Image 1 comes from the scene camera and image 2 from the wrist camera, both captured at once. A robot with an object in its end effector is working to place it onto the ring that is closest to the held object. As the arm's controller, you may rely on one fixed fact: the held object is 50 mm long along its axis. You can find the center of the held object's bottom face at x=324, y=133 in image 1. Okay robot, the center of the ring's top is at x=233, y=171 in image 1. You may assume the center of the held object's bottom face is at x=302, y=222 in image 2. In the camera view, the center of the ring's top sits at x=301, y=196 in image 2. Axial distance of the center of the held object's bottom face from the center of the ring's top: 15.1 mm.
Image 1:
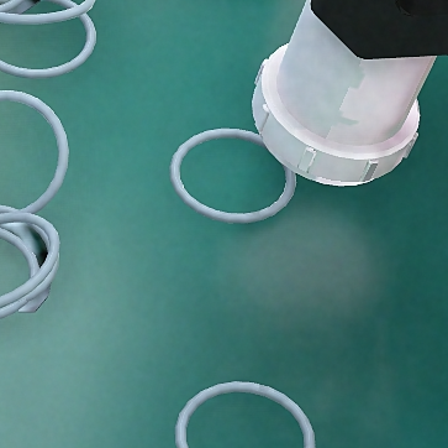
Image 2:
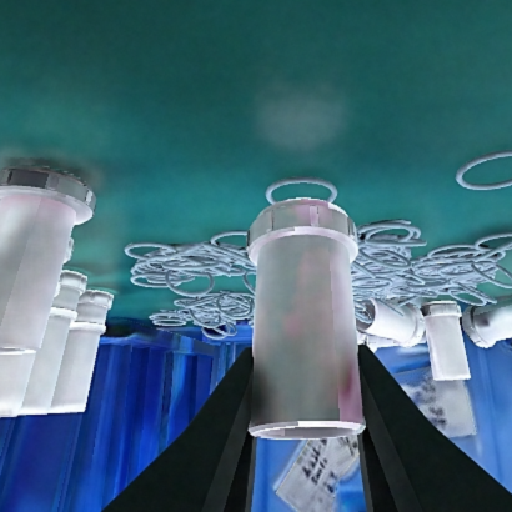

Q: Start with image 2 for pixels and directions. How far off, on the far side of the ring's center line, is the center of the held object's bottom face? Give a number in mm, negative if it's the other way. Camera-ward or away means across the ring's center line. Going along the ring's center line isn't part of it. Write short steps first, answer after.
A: Image 2: leading end at x=302, y=222, ring at x=301, y=196
Image 1: leading end at x=324, y=133, ring at x=233, y=171
Let g be the gap along the axis, d the offset away from image 2's camera, and s the offset to the right in image 2
s ≈ 0.1 mm
In image 2 it looks 7.3 mm out along the axis: 0.91 g + 0.42 d = 7.3
In image 1 it looks 15.4 mm across the axis (right is positive): -1.0 d - 0.06 s = 15.4
Solving: g = 15.1 mm, d = -15.4 mm
So: -15.4

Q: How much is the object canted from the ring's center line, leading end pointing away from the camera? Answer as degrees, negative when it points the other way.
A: 9
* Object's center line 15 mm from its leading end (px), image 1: x=349, y=77
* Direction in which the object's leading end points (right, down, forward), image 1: [-0.20, 0.61, 0.77]
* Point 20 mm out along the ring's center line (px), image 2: x=302, y=255
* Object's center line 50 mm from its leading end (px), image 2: x=306, y=430
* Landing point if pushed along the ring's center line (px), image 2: x=301, y=175
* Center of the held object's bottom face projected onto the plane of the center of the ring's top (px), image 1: x=312, y=189

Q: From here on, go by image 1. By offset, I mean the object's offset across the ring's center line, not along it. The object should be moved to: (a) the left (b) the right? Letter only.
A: a

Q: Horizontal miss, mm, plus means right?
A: 15.4 mm
